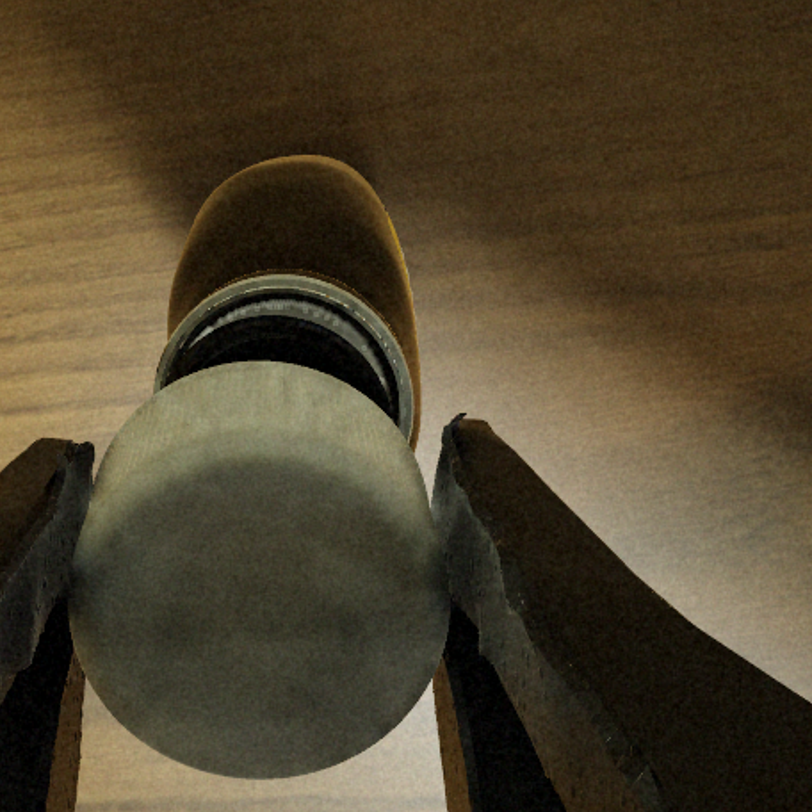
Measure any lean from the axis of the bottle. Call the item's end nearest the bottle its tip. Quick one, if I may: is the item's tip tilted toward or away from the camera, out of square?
Toward
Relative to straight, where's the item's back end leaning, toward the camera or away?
It's leaning away from the camera.
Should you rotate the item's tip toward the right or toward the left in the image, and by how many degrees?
Toward the right, 7°
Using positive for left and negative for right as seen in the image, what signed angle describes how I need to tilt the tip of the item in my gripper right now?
-7°
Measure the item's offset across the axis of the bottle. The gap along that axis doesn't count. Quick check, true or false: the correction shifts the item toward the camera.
True
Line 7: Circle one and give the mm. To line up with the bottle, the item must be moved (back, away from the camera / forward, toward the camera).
Forward, toward the camera, 4 mm
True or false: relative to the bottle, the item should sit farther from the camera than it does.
False
